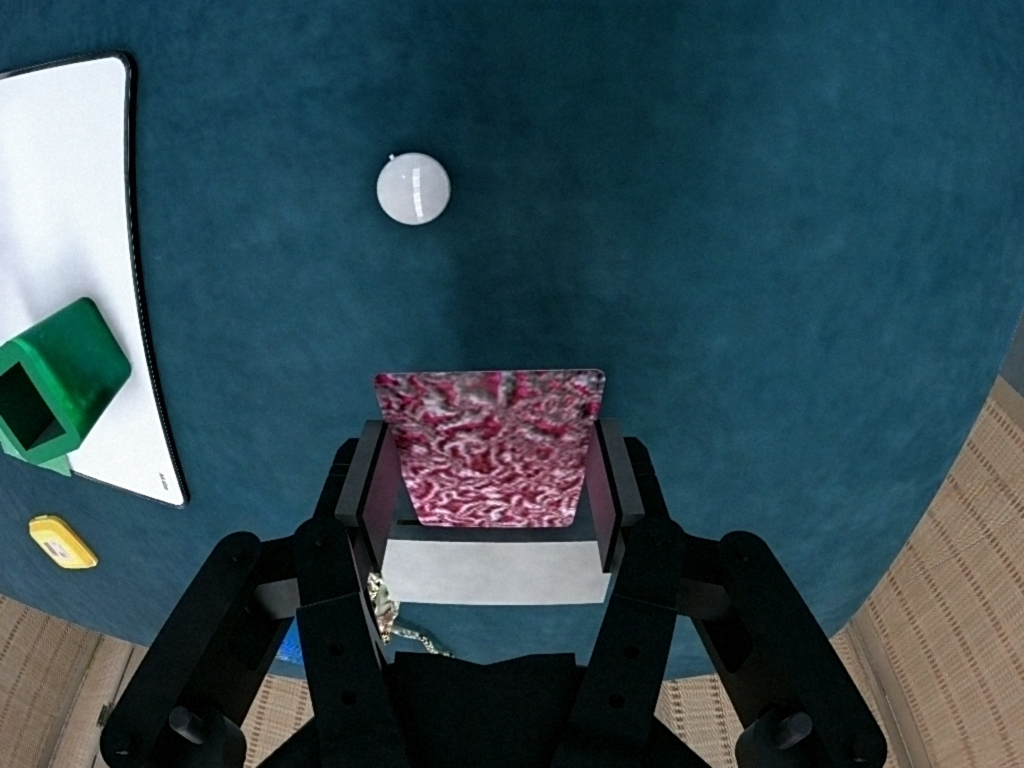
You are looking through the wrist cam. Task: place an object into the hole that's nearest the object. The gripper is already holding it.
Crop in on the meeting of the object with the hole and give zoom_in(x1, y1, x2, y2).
zoom_in(320, 240, 760, 680)
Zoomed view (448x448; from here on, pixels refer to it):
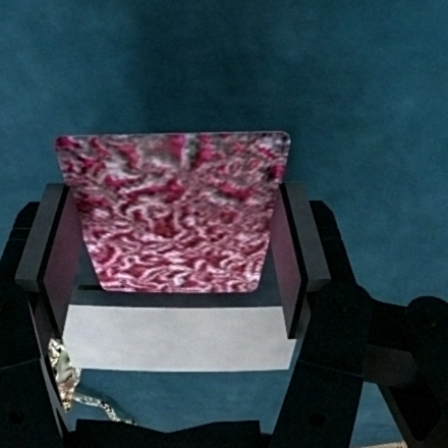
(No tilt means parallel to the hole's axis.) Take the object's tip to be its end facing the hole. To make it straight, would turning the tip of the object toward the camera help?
Yes
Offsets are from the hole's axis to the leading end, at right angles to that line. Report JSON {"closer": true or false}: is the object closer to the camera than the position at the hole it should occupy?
{"closer": true}
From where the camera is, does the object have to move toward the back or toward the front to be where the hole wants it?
back
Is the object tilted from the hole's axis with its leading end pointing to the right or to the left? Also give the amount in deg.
Right, 1°
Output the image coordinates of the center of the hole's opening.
(158, 289)
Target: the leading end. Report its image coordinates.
(179, 292)
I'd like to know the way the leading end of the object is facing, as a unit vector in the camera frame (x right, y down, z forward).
[0.00, 0.66, 0.75]
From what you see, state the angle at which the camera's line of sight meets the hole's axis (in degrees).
40°
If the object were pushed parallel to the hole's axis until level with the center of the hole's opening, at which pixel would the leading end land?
(179, 300)
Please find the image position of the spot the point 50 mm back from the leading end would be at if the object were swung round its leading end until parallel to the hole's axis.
(175, 185)
